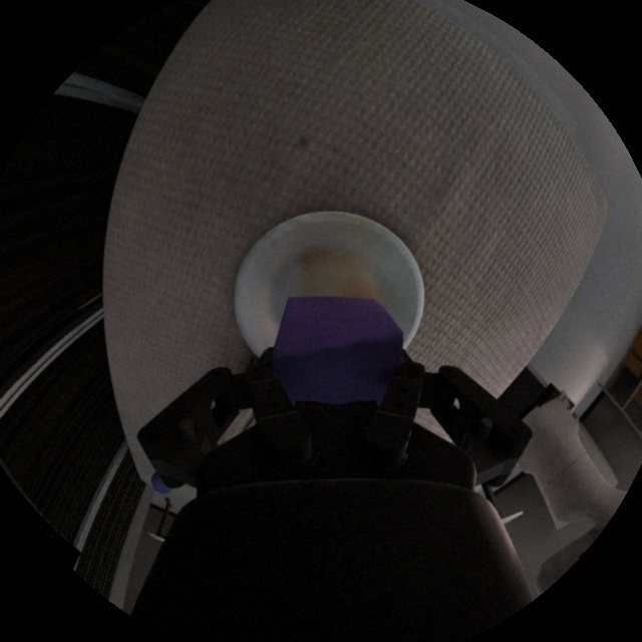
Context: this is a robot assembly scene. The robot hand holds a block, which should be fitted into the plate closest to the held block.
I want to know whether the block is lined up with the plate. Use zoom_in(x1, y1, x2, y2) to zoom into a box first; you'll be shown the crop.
zoom_in(210, 160, 490, 440)
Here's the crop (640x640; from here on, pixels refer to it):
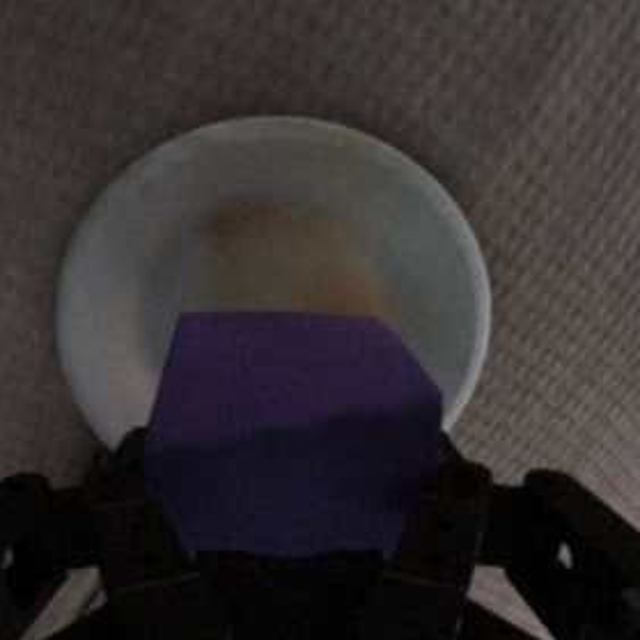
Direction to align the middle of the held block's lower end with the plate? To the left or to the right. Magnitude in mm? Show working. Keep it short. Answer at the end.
Leading end at [277, 401], plate at [269, 351]
Gap along the axis ≈ 28.7 mm
Pushed straight in, it lands at [274, 362]
Its miss has a component of 4.8 px to the right
Scale that way ≈ 2.6 px/mm
Offset = 4.8 / 2.6 = 1.8 mm
Final answer: left, 1.8 mm
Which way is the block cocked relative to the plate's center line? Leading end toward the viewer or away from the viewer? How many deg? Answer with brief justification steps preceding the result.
If it were straight, the block would be seen about 32° from end-on
It's seen about 35° from end-on
Its tail end leans 35 - 32 = 3° away from the viewer, so its leading end points toward the viewer
Final answer: toward, 3°
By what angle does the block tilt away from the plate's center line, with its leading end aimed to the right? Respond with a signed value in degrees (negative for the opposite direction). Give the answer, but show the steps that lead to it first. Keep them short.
Leading end at [277, 401]
50 mm back along its center line: [281, 507]
If it were straight, that would be at [283, 500]
The difference has a component of 2.1 px to the left
At about 3.74 px/mm, that's 2.1 / 3.74 = 0.6 mm
Its tail end leans asin(0.6 / 50) = 1° that way, so its leading end points to the right
Final answer: 1
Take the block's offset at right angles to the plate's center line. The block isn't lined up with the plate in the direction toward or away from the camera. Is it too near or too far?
Too far
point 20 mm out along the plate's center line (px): [270, 376]
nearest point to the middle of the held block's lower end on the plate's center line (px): [271, 389]
